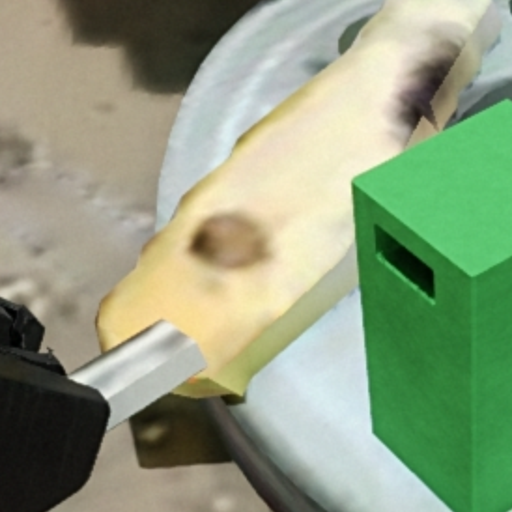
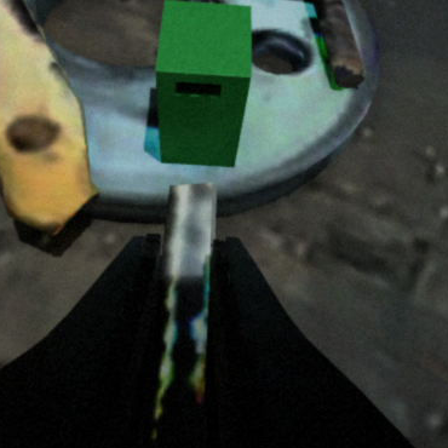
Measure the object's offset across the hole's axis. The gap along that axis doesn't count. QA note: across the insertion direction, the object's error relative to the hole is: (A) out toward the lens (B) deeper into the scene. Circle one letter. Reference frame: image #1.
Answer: A
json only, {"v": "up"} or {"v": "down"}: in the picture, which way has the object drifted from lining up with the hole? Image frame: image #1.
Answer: {"v": "up"}
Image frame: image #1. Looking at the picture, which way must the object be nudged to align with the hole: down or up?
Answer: Down
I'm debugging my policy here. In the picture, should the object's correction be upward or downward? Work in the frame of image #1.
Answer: Downward
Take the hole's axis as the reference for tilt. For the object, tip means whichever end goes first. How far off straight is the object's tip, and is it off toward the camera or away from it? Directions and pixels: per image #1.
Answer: 4°, toward the camera
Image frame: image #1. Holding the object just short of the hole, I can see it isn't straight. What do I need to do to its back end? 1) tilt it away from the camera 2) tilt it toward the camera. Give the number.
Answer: 2
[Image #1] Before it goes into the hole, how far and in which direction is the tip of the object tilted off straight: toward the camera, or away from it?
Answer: 4° toward the camera
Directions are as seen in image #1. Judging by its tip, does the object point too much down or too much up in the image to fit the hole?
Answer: up
